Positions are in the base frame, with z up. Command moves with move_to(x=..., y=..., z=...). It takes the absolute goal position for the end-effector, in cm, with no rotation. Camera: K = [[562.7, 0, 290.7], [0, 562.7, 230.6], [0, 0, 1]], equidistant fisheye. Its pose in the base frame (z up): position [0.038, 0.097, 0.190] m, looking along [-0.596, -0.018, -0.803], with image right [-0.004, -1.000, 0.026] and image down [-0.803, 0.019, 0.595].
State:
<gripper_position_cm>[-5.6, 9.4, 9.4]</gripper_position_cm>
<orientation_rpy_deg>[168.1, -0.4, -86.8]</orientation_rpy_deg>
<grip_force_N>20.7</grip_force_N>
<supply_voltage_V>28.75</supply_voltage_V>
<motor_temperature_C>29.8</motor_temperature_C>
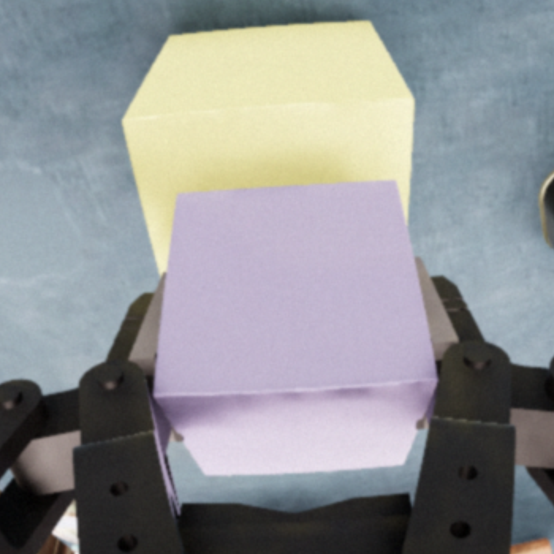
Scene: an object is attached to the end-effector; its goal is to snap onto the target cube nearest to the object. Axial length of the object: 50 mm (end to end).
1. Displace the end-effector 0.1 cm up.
move_to(x=-5.6, y=9.4, z=9.5)
